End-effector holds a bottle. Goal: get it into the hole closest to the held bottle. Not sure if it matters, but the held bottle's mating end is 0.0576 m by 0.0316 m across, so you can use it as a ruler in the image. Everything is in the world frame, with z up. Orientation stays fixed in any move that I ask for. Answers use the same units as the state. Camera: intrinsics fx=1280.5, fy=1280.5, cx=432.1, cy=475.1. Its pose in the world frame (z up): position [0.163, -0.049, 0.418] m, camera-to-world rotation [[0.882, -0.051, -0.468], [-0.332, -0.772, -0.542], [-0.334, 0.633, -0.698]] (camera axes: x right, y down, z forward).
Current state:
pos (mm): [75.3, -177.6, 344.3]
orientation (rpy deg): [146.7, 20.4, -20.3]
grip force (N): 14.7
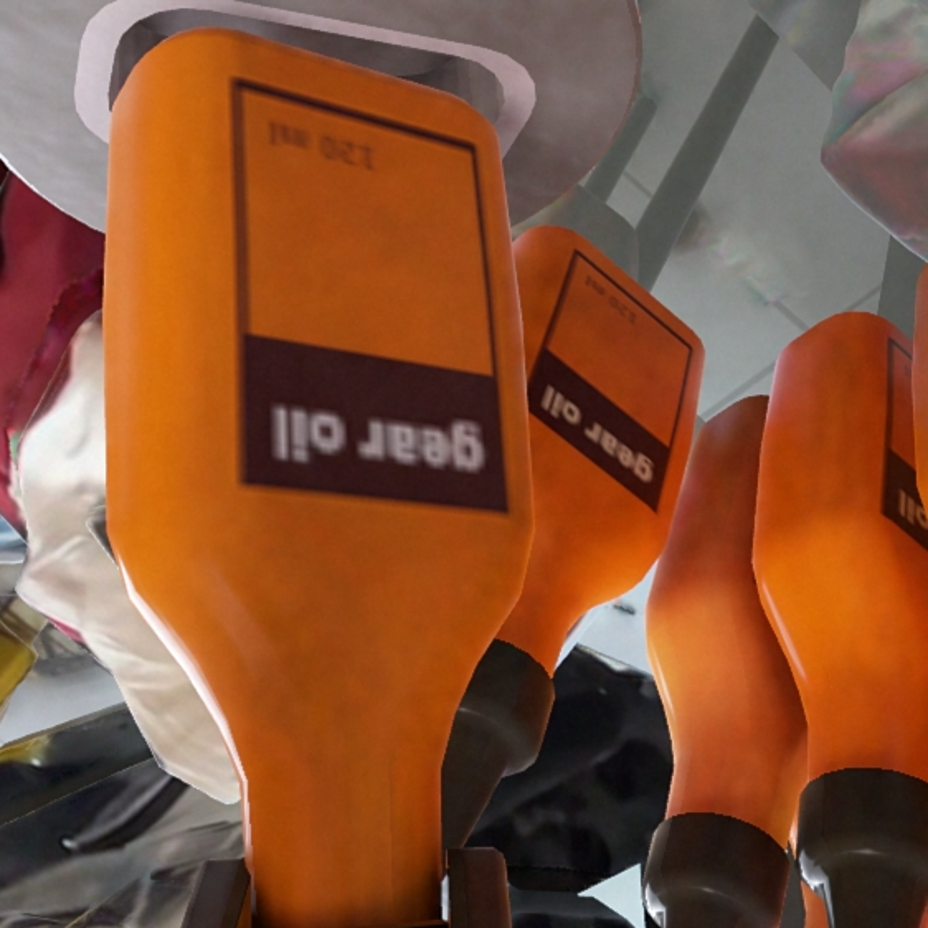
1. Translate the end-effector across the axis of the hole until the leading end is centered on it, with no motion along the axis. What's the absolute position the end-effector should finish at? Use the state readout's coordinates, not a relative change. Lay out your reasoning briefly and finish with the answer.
Now at [75.3, -177.6, 344.3]
Move by [-0.4, -0.5, -0.2]
x: 75.3 - 0.4 = 74.9
y: -177.6 - 0.5 = -178.1
z: 344.3 - 0.2 = 344.1
Final answer: [74.9, -178.1, 344.1]
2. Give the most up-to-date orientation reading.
[146.7, 20.4, -20.3]
